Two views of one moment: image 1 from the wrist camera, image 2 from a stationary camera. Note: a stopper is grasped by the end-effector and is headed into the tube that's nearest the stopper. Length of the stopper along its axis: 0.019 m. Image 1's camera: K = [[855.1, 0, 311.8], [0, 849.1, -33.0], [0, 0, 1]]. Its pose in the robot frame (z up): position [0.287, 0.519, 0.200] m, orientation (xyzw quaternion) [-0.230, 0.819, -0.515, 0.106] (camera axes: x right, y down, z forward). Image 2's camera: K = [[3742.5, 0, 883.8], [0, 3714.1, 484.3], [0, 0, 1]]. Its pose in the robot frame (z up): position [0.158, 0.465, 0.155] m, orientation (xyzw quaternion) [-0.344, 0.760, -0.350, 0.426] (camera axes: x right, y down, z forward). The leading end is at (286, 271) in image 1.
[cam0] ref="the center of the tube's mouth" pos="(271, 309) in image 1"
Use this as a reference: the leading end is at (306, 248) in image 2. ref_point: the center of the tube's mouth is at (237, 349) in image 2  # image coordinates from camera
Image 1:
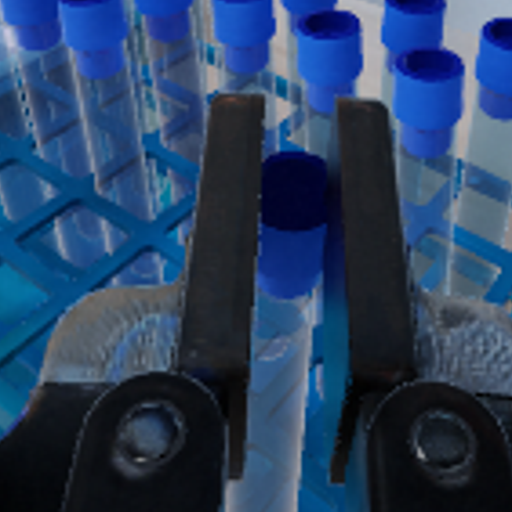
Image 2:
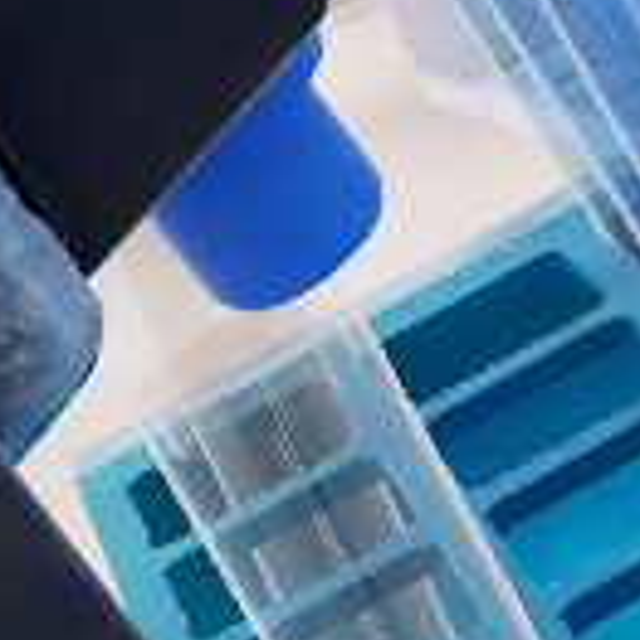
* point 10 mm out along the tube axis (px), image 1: (274, 256)
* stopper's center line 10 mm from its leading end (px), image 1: (290, 229)
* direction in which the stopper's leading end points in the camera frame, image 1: [-0.06, 0.79, 0.61]
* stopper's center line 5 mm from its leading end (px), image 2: (244, 170)
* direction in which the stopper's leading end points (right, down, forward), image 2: [0.50, 0.70, 0.51]
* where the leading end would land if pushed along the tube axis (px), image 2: (329, 289)
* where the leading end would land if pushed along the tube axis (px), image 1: (285, 282)

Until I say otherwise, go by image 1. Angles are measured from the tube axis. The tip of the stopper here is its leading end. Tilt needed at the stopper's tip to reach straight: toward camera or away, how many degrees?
Toward, 11.3°

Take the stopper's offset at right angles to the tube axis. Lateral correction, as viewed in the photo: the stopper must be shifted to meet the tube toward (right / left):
Left

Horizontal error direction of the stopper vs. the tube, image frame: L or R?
R

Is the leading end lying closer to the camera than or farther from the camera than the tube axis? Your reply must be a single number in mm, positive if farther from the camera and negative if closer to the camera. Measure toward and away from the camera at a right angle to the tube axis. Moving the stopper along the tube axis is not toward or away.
5

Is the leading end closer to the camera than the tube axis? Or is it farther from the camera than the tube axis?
farther
